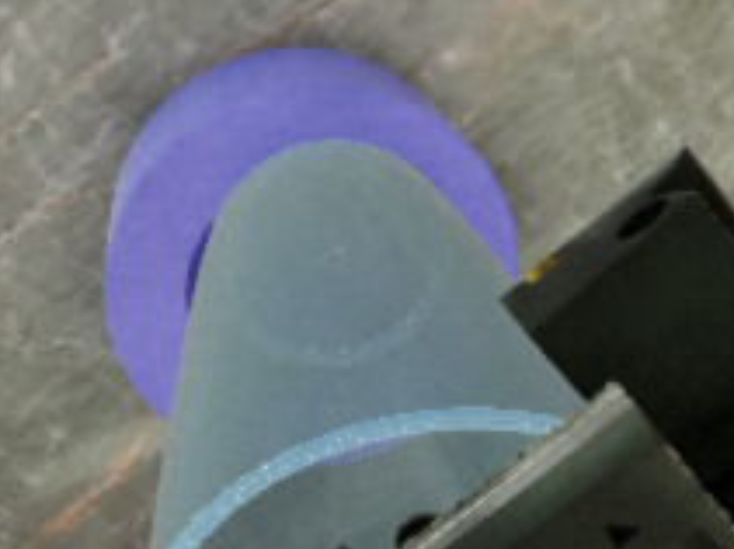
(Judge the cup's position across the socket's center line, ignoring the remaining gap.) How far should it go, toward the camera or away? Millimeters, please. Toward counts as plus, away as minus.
-11 mm
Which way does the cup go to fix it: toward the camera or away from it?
Away from the camera, 11 mm.
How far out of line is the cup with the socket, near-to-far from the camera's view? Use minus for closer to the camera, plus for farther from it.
-11 mm
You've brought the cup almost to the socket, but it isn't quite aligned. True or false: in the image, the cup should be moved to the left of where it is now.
True
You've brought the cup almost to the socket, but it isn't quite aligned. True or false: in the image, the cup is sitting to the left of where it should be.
False
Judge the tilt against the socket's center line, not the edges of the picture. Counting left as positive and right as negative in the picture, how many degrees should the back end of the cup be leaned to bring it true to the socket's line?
-3.5°
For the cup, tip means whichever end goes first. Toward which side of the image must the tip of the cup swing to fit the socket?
Left
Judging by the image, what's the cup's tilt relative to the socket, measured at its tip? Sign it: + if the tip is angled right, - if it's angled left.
3.5°
